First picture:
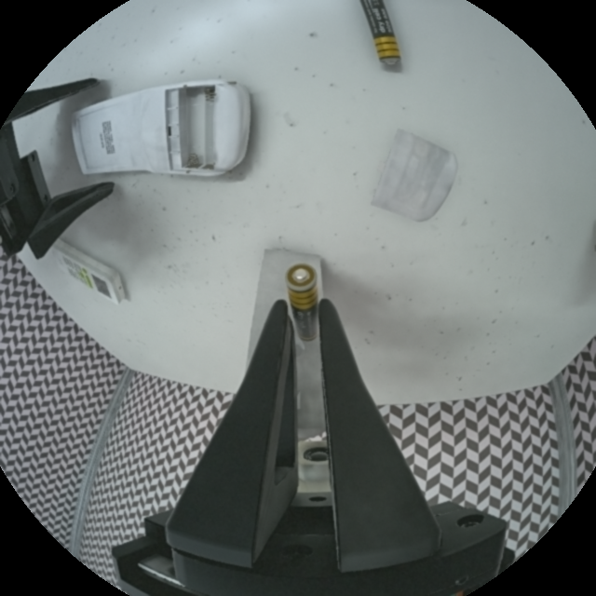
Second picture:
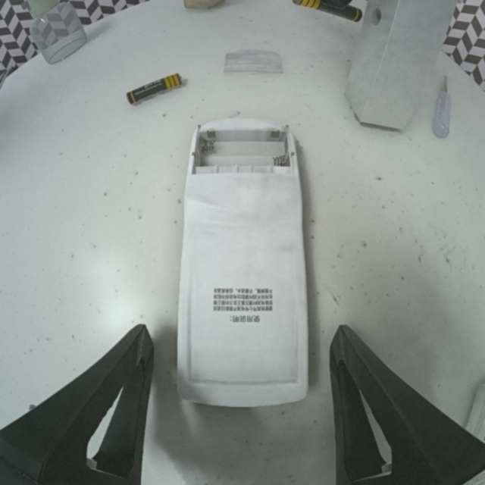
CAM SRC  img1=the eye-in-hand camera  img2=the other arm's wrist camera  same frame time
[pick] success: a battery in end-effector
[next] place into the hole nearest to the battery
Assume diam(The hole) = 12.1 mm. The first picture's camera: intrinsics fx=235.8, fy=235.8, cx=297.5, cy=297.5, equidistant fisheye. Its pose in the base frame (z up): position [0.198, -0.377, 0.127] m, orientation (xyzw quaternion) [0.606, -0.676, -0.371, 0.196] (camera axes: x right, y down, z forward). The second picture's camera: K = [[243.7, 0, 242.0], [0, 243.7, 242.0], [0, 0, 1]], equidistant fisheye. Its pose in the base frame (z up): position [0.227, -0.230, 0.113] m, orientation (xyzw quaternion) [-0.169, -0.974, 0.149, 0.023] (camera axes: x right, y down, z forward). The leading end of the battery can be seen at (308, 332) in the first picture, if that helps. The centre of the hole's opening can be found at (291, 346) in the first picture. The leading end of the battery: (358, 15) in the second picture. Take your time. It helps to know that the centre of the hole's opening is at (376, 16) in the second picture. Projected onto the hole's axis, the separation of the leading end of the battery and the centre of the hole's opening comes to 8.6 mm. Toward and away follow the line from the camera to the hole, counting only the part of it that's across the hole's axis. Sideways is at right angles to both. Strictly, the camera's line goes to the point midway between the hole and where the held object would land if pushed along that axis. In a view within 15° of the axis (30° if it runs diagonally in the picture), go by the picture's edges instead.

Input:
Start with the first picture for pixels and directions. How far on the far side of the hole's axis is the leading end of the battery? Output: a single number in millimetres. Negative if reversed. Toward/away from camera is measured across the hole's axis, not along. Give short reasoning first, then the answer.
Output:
The first picture: leading end at (308, 332), hole at (291, 346)
The second picture: leading end at (358, 15), hole at (376, 16)
Let g be the gap along the axis, d the offset away from the first picture's camera, and s the offset to the right in the first picture
s ≈ 5.5 mm
In the first picture it looks 8.2 mm out along the axis: 0.48 g + 0.88 d - 0.04 s = 8.2
In the second picture it looks 10.7 mm out along the axis: 0.89 g + 0.15 d + 0.43 s = 10.7
Solving: g = 8.5 mm, d = 4.9 mm
So: 4.9
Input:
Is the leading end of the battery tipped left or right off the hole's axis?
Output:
right
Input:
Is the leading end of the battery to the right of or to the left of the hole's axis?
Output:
right
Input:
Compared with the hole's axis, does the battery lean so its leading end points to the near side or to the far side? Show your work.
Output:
Leading end at (308, 332)
30 mm back along its center line: (303, 297)
If it were straight, that would be at (322, 288)
The difference has a component of 11.4 px to the near side
At about 2.08 px/mm, that's 11.4 / 2.08 = 5.5 mm
Its back end leans asin(5.5 / 30) = 11° that way, so its leading end points to the far side
So: far side
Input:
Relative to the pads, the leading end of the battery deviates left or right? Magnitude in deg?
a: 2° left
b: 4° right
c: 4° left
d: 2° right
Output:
a
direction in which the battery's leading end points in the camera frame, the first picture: [0.09, 0.53, 0.84]
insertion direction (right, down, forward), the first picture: [-0.14, 0.63, 0.76]
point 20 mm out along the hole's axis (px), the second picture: (345, 8)
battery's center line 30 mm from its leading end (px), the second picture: (316, 1)
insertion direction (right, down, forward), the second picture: [1.00, -0.01, 0.00]
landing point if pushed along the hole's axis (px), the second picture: (370, 19)
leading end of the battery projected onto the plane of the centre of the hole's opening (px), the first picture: (305, 341)
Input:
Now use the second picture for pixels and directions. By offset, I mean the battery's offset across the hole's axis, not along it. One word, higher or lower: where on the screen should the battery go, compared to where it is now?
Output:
higher
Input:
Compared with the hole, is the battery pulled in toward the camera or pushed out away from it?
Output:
Pushed out
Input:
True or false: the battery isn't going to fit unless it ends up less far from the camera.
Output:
True
